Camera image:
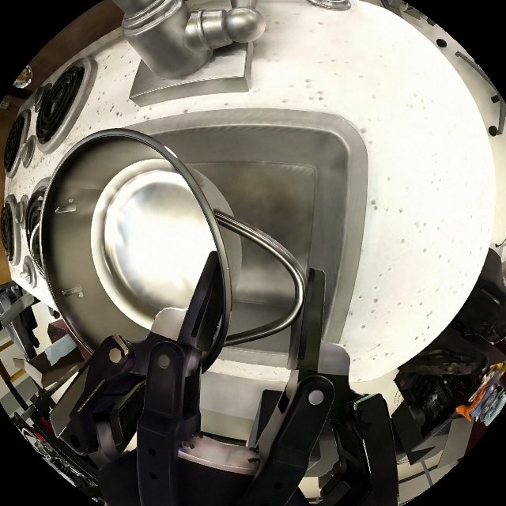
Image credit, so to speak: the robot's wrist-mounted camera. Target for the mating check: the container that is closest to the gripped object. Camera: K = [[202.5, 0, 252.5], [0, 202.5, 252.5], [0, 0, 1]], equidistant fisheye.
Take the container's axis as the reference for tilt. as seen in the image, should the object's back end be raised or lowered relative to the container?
it should be raised.
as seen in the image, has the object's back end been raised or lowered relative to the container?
it's been lowered.
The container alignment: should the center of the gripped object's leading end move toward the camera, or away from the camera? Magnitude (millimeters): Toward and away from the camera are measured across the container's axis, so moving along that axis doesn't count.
toward, 8.8 mm
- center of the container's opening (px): [172, 241]
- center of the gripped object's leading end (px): [160, 248]
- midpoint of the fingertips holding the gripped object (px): [266, 270]
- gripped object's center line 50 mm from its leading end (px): [110, 270]
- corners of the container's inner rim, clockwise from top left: [83, 153], [349, 135], [318, 356], [90, 308]
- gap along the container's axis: 3.9 mm
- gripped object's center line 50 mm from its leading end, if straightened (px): [109, 267]
